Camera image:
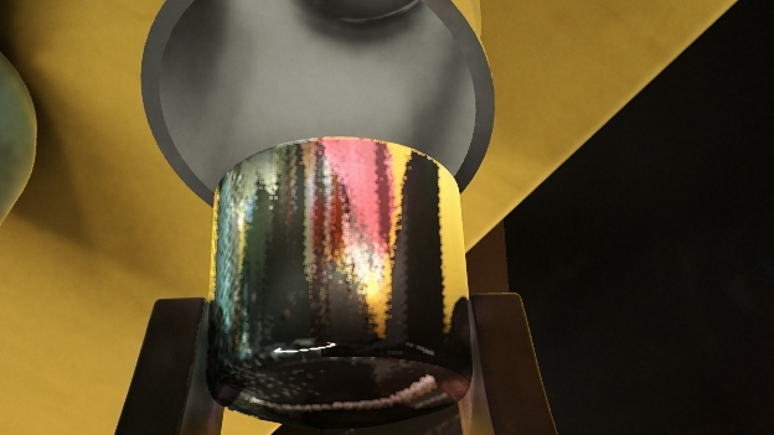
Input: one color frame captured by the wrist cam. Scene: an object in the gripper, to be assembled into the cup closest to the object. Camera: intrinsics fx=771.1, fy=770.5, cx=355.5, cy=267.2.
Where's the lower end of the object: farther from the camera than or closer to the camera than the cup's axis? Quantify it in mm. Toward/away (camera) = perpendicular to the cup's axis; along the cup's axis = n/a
farther, 4.5 mm
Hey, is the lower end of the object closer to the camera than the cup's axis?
no
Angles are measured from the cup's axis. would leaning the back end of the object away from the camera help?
no
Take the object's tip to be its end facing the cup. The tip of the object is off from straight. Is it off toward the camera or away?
toward
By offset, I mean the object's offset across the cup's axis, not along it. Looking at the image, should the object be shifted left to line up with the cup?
Yes
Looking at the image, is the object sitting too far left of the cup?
No
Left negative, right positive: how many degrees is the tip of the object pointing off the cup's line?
-10°
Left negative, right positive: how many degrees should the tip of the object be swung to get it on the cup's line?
10°
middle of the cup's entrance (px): (316, 114)
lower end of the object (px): (337, 201)
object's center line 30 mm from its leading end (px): (340, 391)
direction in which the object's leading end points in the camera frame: [-0.02, -0.91, 0.42]
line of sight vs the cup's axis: 33°
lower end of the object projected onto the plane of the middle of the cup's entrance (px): (347, 143)
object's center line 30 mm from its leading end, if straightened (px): (312, 350)
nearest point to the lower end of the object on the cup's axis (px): (303, 171)
